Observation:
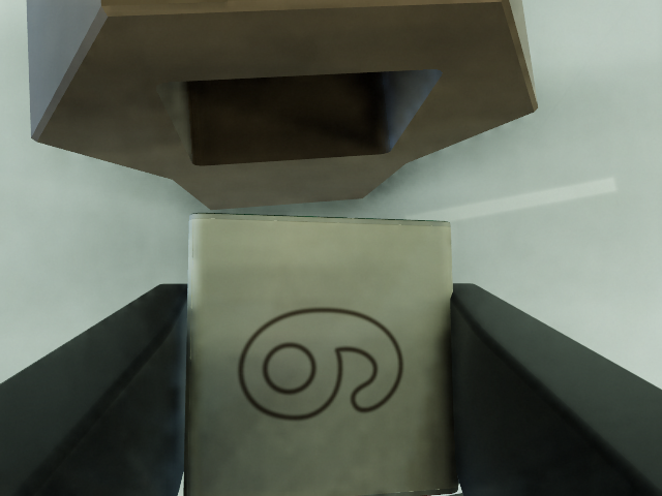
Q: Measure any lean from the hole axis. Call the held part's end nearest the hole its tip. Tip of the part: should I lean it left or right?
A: Left.
